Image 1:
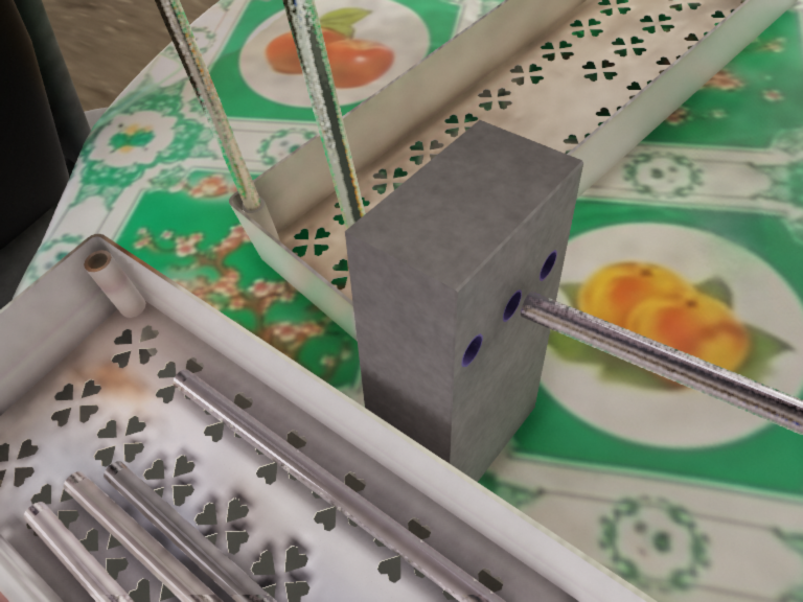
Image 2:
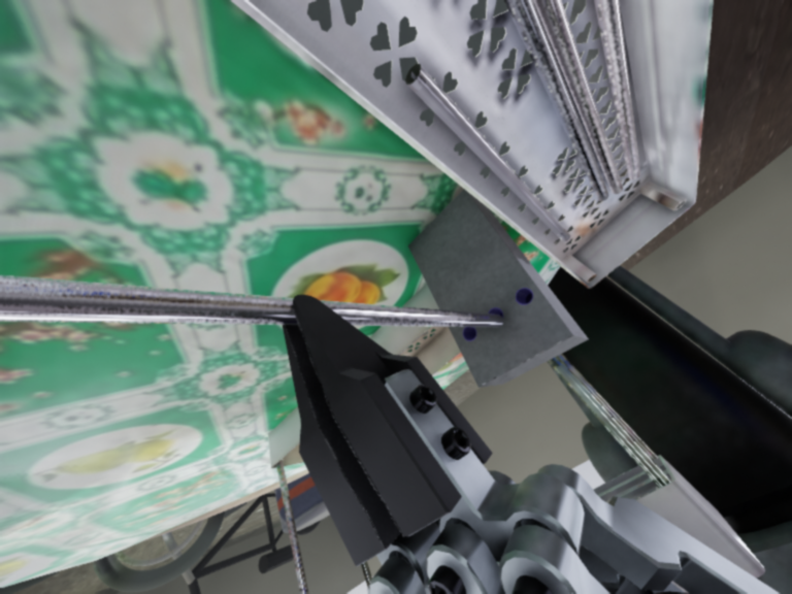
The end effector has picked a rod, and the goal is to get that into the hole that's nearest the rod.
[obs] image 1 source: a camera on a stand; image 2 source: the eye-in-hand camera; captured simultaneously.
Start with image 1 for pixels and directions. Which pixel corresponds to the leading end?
(527, 304)
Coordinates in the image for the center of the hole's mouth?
(512, 305)
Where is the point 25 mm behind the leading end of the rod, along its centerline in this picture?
(614, 340)
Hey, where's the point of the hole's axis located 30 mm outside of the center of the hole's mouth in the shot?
(609, 356)
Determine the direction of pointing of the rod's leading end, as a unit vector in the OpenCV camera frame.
[-0.82, -0.37, 0.44]
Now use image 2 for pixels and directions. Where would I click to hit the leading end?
(496, 320)
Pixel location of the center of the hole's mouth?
(495, 315)
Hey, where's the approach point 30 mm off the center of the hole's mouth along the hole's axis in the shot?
(469, 309)
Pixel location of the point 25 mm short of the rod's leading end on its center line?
(474, 319)
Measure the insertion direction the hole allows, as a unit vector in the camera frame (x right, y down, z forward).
[0.69, 0.16, 0.71]
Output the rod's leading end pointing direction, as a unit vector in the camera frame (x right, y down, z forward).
[0.71, 0.08, 0.70]
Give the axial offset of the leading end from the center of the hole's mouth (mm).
5
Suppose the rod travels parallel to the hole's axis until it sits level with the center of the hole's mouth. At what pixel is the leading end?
(500, 321)
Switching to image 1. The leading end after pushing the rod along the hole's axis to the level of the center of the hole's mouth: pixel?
(512, 296)
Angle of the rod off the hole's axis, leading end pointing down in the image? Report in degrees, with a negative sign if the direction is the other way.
5
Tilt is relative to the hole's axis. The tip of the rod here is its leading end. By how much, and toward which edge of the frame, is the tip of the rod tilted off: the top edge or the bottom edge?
5° toward the bottom edge
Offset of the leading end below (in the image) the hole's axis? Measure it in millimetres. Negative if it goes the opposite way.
-2
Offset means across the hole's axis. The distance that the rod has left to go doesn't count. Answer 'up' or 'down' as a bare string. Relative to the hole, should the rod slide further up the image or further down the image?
down
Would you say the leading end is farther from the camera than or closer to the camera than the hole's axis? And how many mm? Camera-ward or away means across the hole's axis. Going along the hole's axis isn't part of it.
4 mm closer
